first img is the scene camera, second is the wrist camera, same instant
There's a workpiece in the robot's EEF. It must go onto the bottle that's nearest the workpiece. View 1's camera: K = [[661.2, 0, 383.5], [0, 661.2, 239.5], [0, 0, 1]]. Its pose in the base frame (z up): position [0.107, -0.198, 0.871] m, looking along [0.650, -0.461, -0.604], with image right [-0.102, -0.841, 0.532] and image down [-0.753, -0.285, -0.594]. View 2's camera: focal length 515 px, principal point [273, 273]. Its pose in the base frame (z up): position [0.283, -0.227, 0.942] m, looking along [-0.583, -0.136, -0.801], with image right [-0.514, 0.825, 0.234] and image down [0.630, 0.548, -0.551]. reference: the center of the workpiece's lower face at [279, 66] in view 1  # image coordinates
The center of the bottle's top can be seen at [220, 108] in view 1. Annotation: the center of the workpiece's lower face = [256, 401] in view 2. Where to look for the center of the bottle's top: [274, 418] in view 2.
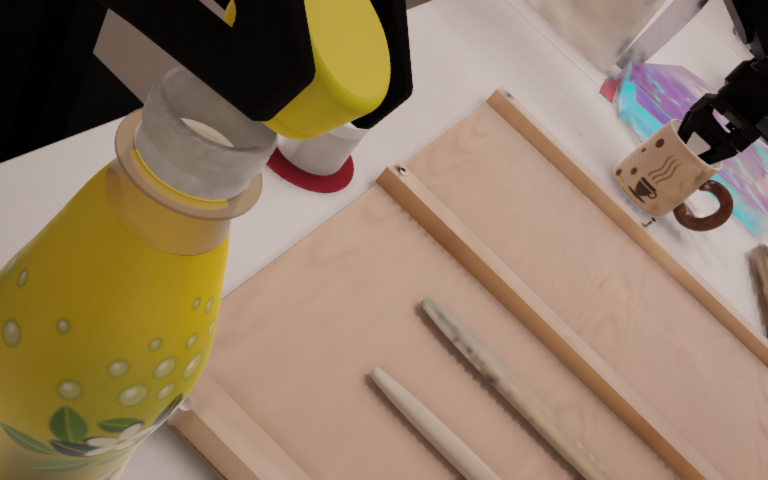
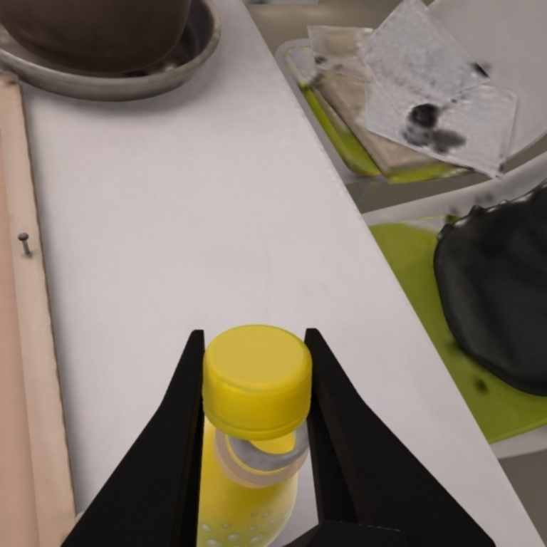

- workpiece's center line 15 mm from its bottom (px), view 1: [337, 39]
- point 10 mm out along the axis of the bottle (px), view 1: [240, 71]
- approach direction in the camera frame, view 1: [-0.53, 0.59, 0.60]
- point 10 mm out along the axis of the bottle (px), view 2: [282, 407]
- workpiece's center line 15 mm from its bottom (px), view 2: [257, 360]
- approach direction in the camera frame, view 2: [-0.23, 0.55, 0.80]
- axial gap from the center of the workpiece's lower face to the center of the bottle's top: 11.9 mm
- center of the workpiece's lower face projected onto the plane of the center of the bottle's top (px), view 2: [248, 415]
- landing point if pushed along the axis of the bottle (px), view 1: [254, 108]

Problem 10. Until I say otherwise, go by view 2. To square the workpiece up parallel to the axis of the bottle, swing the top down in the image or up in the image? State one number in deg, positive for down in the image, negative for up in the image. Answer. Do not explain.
26

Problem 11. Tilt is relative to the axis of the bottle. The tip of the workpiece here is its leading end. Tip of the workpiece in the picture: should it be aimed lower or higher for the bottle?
higher

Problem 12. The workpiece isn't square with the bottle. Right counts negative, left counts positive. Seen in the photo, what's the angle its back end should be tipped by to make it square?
-9°

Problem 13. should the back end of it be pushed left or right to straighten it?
right

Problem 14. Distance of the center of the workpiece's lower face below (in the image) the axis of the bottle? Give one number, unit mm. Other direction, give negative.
-0.3
